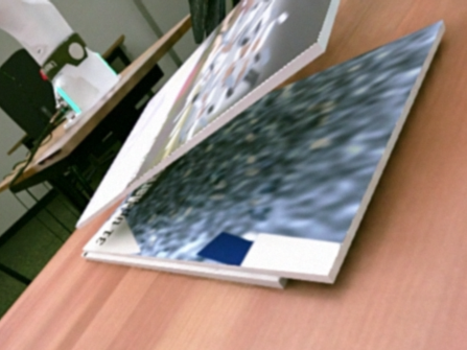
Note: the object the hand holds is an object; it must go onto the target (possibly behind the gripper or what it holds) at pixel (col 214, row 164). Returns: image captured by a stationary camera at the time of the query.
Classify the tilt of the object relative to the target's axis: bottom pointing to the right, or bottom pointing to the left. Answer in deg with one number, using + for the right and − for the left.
+11

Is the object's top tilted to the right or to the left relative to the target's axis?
Left

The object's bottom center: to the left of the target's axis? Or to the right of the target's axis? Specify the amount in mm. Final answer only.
Right, 15.7 mm

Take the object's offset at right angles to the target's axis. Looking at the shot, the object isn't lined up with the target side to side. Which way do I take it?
Left

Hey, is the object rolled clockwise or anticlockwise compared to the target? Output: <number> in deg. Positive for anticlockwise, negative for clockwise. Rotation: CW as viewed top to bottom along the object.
+10

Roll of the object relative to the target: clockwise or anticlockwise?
Anticlockwise

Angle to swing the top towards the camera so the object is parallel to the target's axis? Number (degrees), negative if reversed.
0

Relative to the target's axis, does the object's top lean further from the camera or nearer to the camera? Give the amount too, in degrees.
0 degrees

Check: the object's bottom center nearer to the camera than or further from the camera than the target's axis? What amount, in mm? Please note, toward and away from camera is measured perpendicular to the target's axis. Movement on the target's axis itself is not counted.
Unclear from this view: probably between 5.0 mm further and 16.0 mm further. A closer look or another angle would help.

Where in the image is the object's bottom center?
(189, 94)

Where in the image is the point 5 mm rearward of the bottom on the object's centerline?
(185, 89)

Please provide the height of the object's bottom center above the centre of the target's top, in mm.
57.3 mm

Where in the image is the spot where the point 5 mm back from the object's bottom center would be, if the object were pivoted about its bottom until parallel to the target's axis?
(186, 88)
